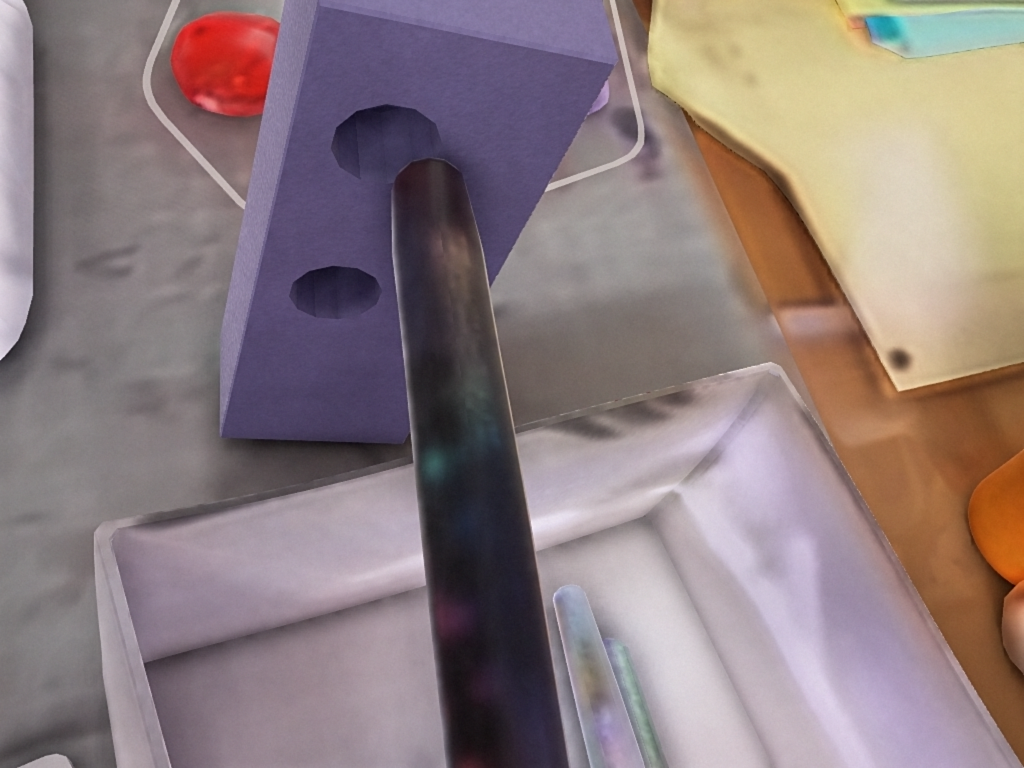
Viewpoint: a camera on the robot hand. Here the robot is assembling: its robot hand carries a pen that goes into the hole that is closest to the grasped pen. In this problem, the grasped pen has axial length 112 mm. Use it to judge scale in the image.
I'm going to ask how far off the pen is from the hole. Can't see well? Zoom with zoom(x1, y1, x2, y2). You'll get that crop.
zoom(190, 60, 640, 510)
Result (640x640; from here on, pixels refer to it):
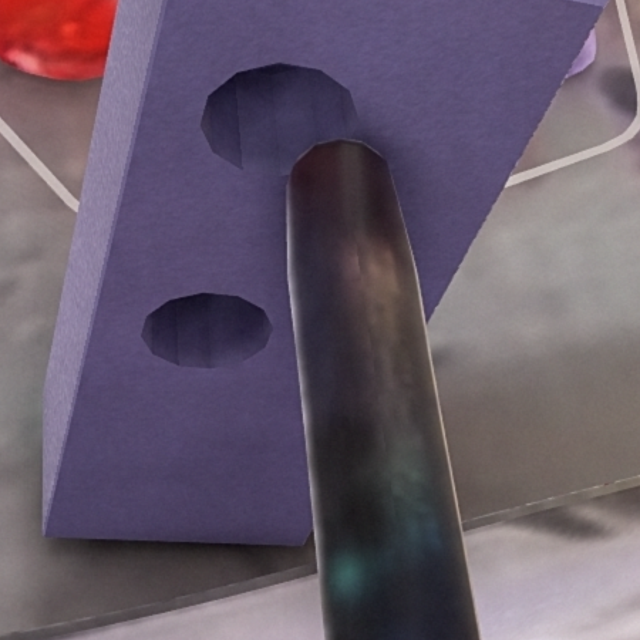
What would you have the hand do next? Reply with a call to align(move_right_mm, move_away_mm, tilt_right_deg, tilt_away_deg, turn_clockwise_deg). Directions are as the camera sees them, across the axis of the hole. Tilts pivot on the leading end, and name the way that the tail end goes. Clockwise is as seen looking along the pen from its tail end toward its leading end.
align(-4.7, -4.5, 0, 0, 0)
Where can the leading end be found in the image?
x=337, y=161
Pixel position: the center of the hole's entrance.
x=280, y=122
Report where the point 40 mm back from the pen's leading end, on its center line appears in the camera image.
x=389, y=544
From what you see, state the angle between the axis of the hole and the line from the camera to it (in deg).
46°
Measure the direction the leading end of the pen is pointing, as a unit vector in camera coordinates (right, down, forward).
[-0.15, -0.86, 0.49]
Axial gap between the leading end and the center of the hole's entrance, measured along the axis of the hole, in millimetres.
1.2 mm
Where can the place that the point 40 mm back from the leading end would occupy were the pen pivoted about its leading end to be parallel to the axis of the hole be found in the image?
x=386, y=546
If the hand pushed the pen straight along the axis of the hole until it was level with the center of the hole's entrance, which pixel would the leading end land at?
x=335, y=151
